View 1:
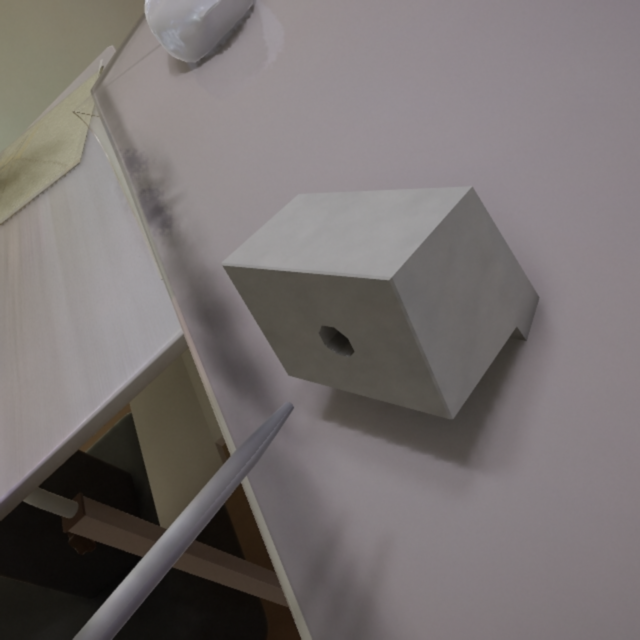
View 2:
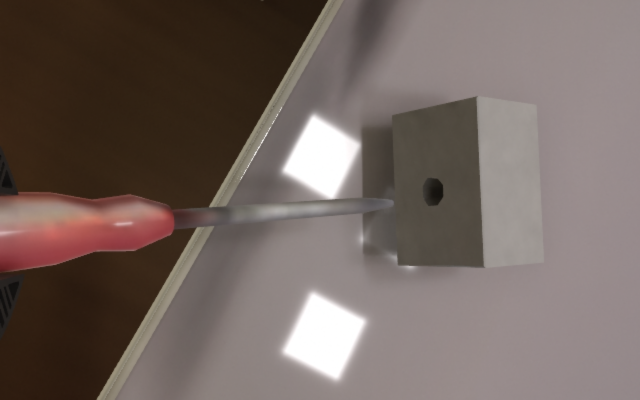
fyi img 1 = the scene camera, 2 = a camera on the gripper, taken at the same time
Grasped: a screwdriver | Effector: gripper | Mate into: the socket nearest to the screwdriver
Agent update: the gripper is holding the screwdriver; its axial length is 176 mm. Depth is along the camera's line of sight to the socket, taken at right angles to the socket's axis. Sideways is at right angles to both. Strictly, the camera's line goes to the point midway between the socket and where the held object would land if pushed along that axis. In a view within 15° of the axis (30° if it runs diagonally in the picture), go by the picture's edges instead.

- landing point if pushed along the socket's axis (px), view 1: [346, 340]
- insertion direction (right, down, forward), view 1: [0.60, -0.64, 0.48]
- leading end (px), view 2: [392, 203]
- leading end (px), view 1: [290, 404]
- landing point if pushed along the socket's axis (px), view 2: [435, 203]

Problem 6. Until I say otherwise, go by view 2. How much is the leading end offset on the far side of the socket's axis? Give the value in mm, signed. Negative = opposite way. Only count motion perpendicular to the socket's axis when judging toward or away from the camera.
-1.9

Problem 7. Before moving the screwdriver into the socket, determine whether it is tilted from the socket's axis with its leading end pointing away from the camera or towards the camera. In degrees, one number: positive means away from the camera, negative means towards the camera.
1

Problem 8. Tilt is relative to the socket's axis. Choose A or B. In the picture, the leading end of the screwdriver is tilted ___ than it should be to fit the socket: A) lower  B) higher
B

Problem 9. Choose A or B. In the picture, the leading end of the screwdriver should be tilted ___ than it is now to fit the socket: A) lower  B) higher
A
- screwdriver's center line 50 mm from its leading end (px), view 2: [289, 210]
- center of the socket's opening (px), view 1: [336, 342]
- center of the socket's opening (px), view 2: [432, 191]
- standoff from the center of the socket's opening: 25.0 mm
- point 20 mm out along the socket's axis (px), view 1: [292, 391]

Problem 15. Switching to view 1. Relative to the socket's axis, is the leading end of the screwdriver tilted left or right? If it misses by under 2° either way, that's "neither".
neither
